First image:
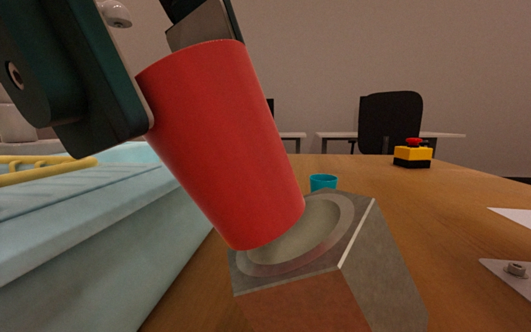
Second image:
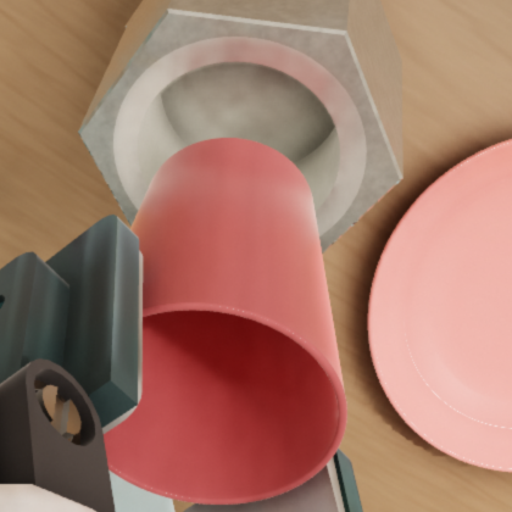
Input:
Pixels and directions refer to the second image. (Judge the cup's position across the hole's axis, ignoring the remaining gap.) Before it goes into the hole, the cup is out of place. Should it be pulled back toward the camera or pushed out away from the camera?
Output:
Pulled back
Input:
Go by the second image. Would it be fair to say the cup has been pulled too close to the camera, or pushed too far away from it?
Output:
pushed
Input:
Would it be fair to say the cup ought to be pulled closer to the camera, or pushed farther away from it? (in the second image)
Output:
pulled
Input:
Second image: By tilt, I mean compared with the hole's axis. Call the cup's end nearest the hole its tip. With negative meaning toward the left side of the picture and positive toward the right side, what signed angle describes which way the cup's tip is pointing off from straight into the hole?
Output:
-3°
